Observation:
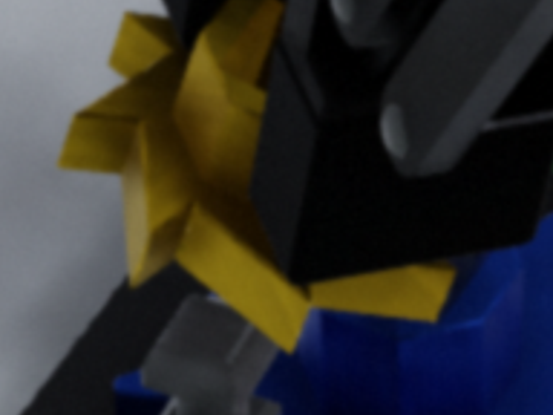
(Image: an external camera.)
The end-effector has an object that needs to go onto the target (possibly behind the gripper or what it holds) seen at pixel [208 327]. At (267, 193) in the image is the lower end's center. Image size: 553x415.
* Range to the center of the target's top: 38.5 cm
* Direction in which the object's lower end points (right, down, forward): [-0.18, 0.68, 0.71]
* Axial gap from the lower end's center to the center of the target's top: 14.5 mm
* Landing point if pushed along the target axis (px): (271, 330)
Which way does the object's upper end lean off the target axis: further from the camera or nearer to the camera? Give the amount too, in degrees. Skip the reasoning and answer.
1° nearer
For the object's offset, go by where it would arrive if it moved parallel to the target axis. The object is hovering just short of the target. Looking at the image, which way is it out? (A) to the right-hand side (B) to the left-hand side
A
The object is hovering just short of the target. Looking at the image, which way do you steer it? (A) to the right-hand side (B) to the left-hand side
B
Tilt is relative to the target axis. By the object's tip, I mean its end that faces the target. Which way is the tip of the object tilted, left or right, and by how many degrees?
Left, 16 degrees
